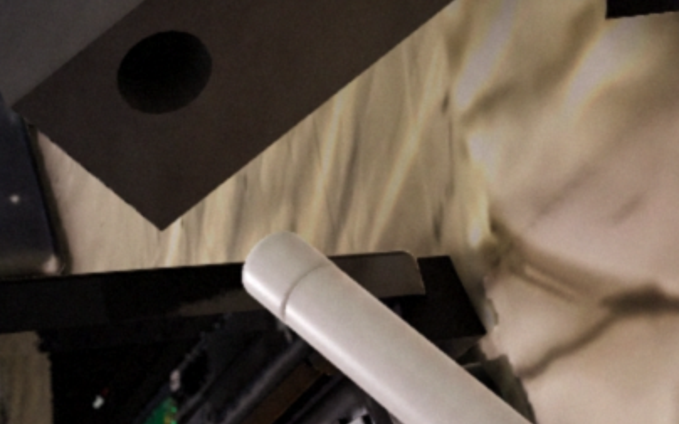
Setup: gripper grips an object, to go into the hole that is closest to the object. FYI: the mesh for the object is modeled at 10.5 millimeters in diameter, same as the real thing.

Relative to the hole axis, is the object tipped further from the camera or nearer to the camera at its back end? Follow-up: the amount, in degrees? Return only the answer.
further, 7°
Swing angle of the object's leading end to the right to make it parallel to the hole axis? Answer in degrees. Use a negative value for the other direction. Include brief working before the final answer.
Leading end at (265, 257)
30 mm back along its center line: (417, 383)
If it were straight, that would be at (362, 410)
The difference has a component of 61.2 px to the right
At about 7.87 px/mm, that's 61.2 / 7.87 = 7.8 mm
Its back end leans asin(7.8 / 30) = 15° that way, so its leading end points to the left
So: 15
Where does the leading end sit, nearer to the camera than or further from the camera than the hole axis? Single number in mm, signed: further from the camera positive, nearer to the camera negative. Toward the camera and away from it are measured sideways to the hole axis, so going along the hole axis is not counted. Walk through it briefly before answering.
Leading end at (265, 257), hole at (165, 73)
Gap along the axis ≈ 35.6 mm
Pushed straight in, it lands at (172, 109)
Its miss has a component of 35.0 px further from the camera
Scale that way ≈ 5.21 px/mm
Offset = 35.0 / 5.21 = 6.7 mm
So: 6.7
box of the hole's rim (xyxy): [117, 31, 211, 113]
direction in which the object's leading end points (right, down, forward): [-0.73, -0.56, 0.39]
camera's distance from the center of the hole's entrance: 19.6 cm
